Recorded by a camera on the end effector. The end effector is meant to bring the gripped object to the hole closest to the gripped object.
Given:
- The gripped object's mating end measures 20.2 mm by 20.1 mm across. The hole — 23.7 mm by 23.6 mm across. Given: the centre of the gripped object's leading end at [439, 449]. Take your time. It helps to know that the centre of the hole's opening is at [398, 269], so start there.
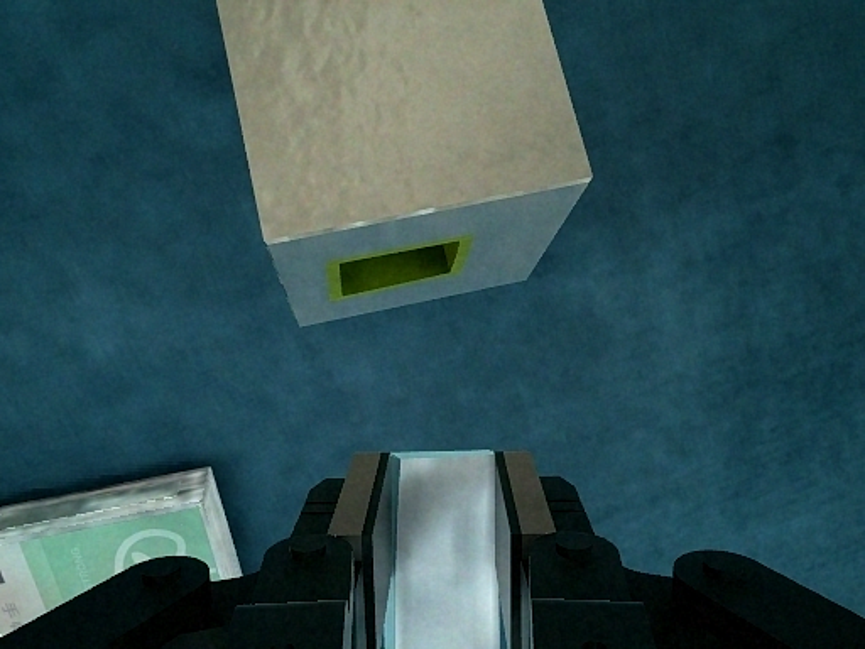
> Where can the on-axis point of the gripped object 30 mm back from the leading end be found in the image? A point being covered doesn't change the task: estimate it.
[446, 613]
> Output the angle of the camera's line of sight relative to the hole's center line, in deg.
74°
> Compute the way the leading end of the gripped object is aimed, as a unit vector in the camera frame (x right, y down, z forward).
[-0.04, -0.98, 0.18]
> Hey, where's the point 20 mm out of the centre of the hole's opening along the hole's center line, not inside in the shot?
[420, 366]
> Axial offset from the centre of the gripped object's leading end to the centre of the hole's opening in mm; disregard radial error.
36.5 mm
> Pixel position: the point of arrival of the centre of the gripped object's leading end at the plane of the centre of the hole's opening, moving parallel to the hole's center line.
[398, 270]
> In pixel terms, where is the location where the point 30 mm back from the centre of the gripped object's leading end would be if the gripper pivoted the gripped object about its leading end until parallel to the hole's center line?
[476, 609]
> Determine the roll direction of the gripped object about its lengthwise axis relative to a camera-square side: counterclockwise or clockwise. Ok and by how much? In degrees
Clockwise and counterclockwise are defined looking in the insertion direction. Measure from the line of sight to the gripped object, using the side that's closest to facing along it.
Clockwise, 15°
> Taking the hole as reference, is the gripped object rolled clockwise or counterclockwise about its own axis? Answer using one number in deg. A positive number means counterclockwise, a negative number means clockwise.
-10
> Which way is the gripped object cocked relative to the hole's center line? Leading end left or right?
Right
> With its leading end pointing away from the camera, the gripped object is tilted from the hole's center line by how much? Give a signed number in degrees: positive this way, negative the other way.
-1
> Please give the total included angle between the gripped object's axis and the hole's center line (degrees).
11°
